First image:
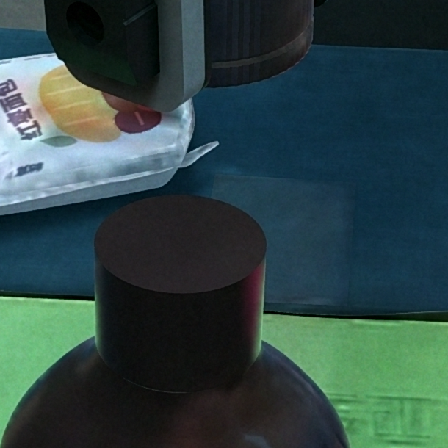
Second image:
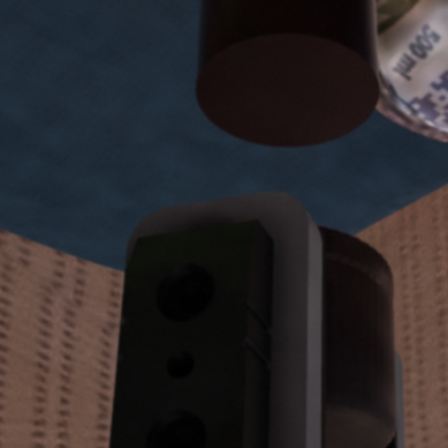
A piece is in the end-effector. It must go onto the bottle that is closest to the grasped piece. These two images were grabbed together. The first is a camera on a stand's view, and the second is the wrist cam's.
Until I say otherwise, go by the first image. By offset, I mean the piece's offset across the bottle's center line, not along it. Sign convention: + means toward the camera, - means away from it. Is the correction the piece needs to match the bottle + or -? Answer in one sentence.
The correction is +.
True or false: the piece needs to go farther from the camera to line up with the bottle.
False
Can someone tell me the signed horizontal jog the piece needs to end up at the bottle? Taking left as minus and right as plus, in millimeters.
-4 mm
